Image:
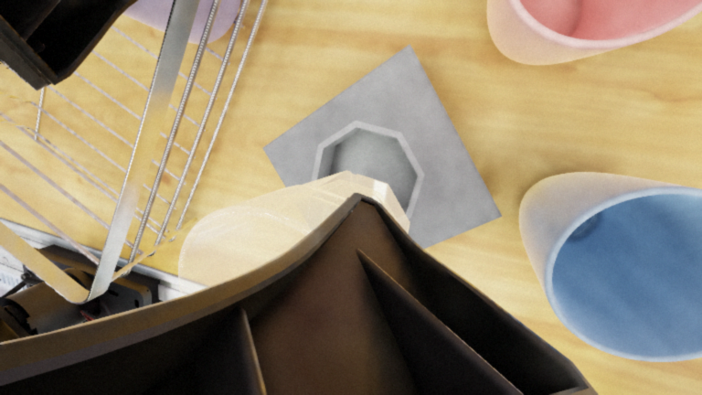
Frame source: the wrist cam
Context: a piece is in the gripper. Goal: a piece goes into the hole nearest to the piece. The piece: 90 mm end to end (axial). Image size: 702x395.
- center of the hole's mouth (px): [363, 180]
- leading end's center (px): [356, 223]
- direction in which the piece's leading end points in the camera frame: [0.35, -0.30, 0.89]
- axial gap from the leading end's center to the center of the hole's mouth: 33.7 mm
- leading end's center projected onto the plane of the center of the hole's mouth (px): [368, 208]
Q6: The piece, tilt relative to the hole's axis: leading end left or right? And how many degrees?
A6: right, 4.6°
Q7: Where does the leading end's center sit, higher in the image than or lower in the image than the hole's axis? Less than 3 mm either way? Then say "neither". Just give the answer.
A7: lower
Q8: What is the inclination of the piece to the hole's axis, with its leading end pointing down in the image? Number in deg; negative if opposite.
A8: -3.8
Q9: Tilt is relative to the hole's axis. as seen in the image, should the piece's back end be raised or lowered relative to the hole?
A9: it should be raised.
